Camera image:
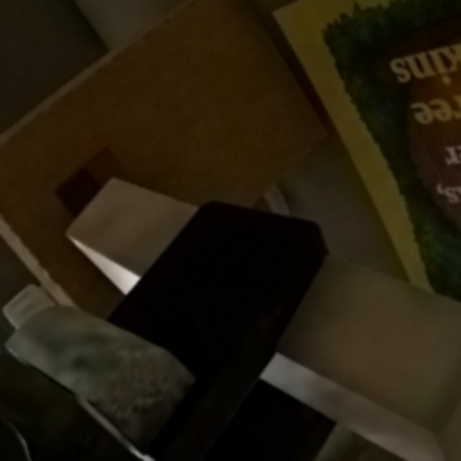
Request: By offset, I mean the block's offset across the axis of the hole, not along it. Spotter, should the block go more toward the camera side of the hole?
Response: No
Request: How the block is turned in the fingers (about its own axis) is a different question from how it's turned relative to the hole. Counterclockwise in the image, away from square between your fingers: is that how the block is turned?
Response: Yes
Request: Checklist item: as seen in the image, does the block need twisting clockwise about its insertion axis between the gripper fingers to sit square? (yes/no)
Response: Yes
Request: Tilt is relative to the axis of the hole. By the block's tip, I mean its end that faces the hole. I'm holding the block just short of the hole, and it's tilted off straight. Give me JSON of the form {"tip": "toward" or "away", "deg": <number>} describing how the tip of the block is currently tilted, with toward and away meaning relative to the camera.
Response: {"tip": "toward", "deg": 17}
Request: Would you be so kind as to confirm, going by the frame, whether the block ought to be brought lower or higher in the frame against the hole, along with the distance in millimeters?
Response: Higher, 6 mm
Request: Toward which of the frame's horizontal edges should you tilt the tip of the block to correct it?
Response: Toward the bottom edge
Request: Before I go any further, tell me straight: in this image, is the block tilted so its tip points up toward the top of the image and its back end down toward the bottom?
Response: Yes
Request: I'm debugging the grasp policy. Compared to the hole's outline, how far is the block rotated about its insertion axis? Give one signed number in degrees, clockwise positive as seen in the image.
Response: -8°
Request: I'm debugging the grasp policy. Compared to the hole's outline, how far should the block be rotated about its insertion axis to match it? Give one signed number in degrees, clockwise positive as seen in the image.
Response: 8°
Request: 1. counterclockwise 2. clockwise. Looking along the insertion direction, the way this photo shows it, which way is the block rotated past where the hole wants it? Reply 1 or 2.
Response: 1
